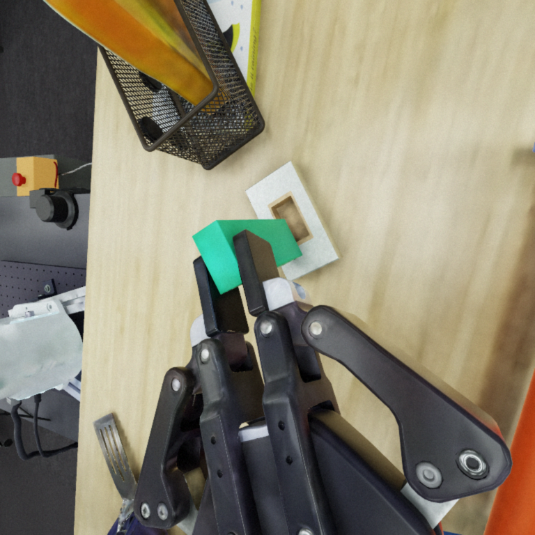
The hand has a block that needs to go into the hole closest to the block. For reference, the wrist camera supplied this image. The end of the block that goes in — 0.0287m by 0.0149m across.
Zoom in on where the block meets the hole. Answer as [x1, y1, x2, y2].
[170, 180, 310, 320]
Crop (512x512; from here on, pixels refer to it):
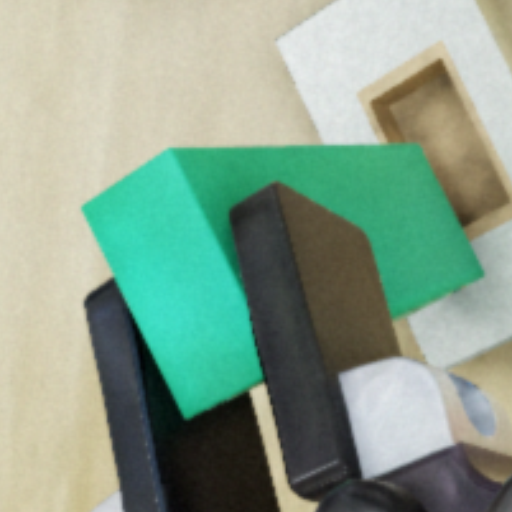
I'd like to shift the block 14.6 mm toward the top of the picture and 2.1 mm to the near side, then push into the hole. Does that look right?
Not yet. Swing the block's back end 3° toward the top of the picture, pivoting on its leading end. Then make that move, and guide it straight in.
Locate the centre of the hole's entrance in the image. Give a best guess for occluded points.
(438, 150)
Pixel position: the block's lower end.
(420, 226)
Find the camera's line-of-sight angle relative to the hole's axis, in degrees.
19°
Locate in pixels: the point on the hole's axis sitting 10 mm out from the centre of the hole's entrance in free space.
(420, 148)
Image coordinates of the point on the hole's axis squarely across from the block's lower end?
(432, 150)
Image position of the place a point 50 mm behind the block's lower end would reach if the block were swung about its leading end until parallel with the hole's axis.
(305, 235)
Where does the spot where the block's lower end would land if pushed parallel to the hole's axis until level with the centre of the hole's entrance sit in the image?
(426, 226)
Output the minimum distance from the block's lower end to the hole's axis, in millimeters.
14.7 mm
